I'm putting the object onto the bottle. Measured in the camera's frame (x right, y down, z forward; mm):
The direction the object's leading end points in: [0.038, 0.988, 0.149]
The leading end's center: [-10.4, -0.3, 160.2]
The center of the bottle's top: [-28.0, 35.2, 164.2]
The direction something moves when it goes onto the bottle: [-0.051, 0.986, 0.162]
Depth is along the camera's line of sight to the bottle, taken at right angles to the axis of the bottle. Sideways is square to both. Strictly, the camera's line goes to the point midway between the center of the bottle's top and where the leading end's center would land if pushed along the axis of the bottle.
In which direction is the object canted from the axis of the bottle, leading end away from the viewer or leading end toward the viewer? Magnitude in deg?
toward, 1.3°
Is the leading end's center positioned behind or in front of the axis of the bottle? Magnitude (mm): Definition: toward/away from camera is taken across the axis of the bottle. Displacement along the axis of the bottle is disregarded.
behind, 0.1 mm
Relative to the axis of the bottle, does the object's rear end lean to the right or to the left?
left
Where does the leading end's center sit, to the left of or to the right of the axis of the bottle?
right
